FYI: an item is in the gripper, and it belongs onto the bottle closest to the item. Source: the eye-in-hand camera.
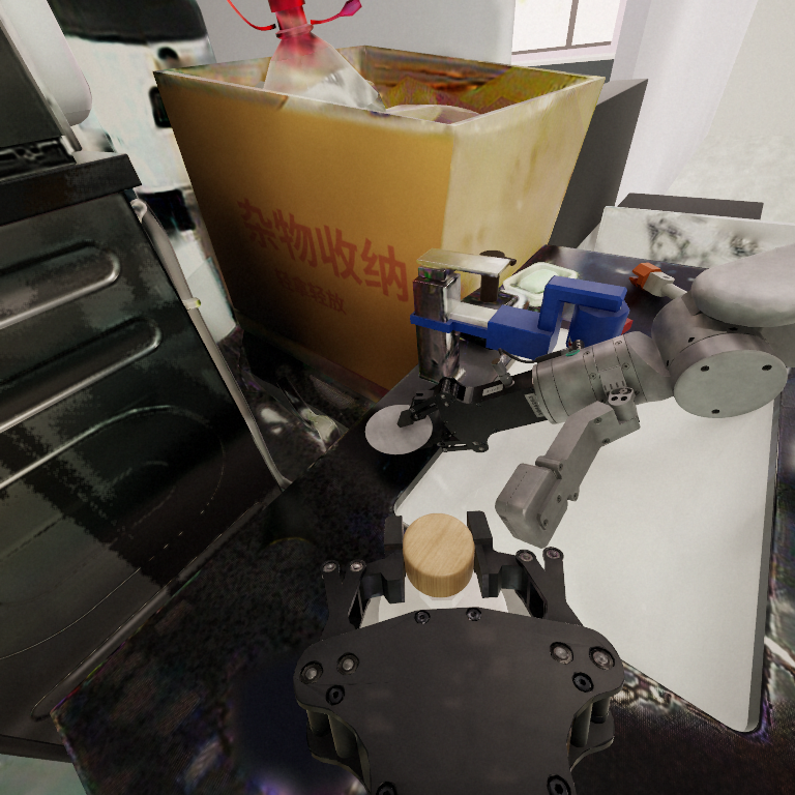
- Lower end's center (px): (438, 563)
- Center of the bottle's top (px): (440, 576)
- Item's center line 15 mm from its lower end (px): (438, 543)
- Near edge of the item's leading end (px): (440, 598)
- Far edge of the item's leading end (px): (437, 533)
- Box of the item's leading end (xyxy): [404, 533, 473, 598]
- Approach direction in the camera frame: [0.10, 0.73, 0.67]
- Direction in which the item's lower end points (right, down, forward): [0.08, 0.80, 0.59]
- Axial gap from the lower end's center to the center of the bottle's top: 30.5 mm
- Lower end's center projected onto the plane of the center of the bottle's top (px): (440, 590)

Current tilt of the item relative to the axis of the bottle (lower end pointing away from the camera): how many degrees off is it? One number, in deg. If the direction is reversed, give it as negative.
-6

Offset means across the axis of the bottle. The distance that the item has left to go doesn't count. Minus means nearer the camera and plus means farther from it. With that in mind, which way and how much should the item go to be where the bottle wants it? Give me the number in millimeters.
+7.0 mm
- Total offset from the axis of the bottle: 7.0 mm
